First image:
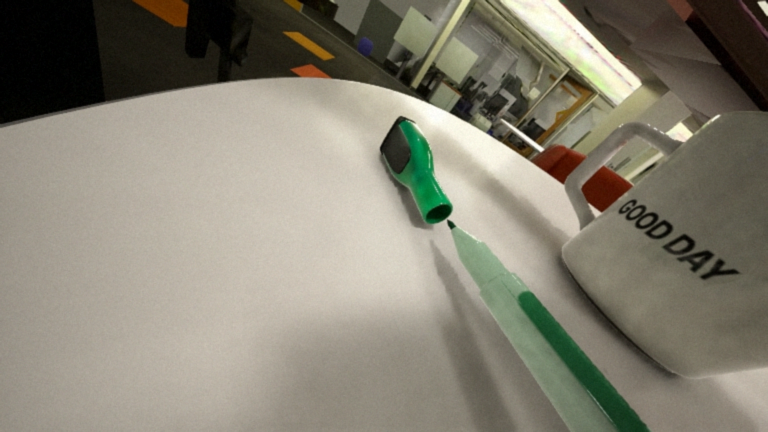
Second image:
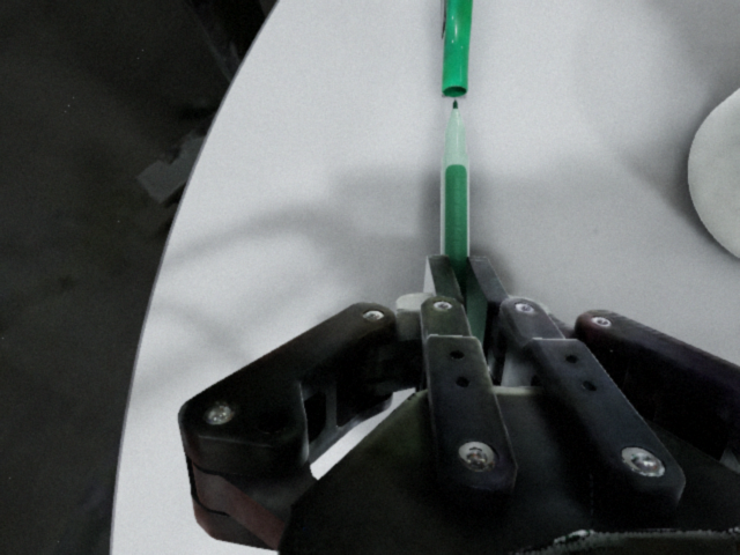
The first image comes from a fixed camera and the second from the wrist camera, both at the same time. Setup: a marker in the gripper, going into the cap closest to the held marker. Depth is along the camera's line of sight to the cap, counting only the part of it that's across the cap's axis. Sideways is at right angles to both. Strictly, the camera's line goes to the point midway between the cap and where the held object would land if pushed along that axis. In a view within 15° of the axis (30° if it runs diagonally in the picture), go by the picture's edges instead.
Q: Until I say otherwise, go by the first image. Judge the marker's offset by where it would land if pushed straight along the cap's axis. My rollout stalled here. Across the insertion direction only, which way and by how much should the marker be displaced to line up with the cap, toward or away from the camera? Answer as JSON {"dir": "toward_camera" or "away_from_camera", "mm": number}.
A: {"dir": "away_from_camera", "mm": 1.1}
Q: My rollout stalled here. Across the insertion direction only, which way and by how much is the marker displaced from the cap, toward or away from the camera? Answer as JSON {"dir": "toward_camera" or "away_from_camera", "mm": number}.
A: {"dir": "toward_camera", "mm": 1.1}
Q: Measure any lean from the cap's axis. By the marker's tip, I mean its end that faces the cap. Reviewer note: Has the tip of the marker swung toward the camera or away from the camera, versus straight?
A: The tip has swung 5.0° away from the camera.
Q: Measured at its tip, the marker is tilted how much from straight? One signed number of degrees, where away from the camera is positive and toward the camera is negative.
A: +5.0°
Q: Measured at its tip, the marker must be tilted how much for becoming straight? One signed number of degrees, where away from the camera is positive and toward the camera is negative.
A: -5.0°
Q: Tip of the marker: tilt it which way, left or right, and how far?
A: 6.6° to the right
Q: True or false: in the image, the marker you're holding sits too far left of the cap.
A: False
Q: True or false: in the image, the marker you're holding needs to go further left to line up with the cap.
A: True
